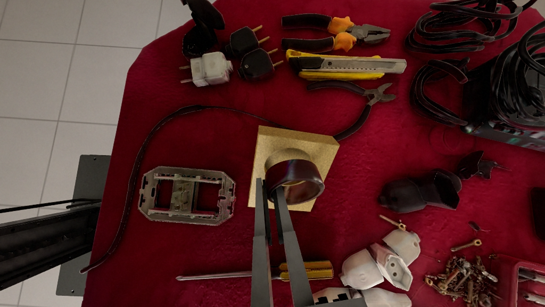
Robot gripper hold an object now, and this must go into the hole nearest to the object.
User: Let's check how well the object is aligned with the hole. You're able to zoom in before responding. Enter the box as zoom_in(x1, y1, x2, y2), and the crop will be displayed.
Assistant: zoom_in(230, 110, 330, 210)
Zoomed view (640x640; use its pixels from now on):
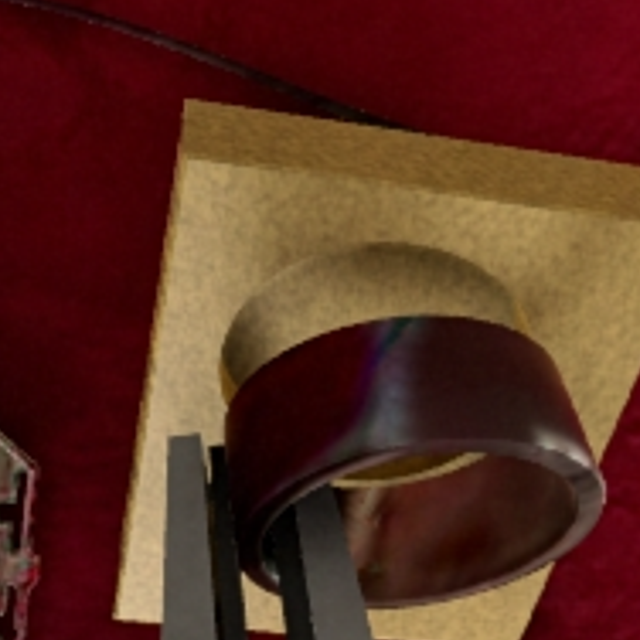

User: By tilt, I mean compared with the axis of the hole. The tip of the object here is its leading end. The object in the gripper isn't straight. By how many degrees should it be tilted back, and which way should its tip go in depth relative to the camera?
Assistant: 17.2°, tip away from the camera

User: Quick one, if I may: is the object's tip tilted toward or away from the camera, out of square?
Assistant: Toward

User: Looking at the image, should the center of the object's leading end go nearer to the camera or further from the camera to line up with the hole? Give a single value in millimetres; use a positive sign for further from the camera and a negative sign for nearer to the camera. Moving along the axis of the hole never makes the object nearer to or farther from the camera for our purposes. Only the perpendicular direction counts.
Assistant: 4.7

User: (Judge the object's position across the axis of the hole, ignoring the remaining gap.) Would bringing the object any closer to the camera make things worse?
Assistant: Yes

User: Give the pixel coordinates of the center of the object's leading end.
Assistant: (393, 417)

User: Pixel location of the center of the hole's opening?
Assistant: (377, 370)

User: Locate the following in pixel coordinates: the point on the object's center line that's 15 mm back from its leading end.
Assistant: (417, 520)

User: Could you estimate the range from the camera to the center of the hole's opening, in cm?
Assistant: 15.2 cm

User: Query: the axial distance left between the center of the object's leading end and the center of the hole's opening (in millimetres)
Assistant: 16.7 mm

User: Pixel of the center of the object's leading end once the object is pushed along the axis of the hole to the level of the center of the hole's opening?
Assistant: (375, 344)
